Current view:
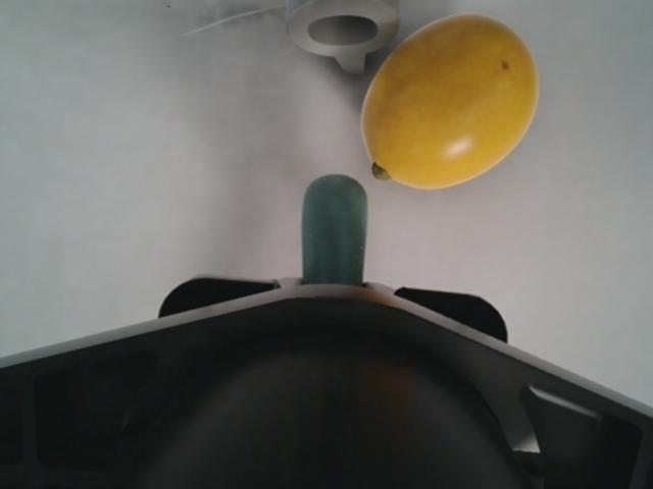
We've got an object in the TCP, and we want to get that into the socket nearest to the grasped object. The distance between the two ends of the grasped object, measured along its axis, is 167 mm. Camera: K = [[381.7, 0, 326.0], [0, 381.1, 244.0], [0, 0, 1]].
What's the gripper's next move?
Swing the object's tail end 4° to the right and 4° further from the camera, pivoting on its leading end. Move the object 2.1 mm to the right and 2.3 mm nearer to the camera. Then slide it straight in.
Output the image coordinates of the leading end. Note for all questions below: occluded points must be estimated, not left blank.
[337, 174]
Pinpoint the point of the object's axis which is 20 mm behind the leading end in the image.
[334, 228]
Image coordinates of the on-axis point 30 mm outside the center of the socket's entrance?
[342, 114]
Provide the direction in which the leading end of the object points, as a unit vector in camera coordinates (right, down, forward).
[0.06, -1.00, 0.03]
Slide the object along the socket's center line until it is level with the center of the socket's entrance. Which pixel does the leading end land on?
[337, 34]
